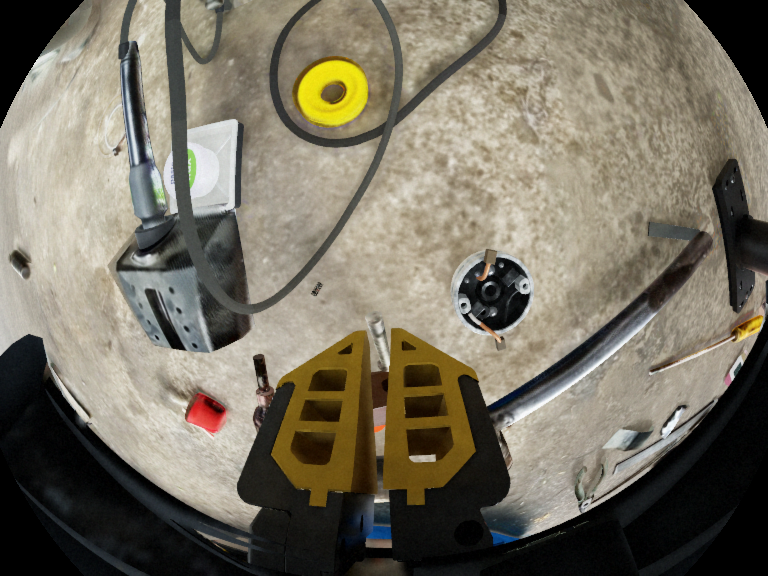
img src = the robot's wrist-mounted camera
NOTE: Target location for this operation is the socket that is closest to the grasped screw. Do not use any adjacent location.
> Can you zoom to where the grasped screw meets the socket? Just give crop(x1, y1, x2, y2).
crop(350, 300, 450, 400)
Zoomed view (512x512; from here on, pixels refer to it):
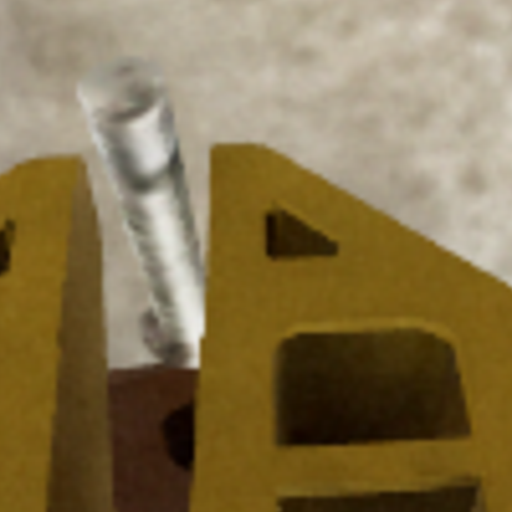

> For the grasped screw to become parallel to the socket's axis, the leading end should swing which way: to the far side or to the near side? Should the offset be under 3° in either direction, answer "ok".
Near side

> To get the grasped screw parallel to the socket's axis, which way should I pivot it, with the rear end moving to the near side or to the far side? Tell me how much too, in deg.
Far side, 15°

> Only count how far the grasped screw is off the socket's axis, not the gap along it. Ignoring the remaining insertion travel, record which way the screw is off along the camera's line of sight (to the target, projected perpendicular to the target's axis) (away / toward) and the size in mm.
Toward, 2.1 mm

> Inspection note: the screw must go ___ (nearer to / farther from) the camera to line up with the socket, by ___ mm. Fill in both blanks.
Farther from, 2.1 mm

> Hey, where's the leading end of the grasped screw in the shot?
[190, 333]

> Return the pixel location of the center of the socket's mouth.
[214, 434]

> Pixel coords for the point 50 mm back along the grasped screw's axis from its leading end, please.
[143, 165]

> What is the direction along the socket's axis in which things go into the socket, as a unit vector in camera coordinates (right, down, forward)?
[0.12, 0.68, 0.72]

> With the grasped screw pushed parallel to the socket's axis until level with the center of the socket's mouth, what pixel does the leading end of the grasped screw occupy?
[219, 450]
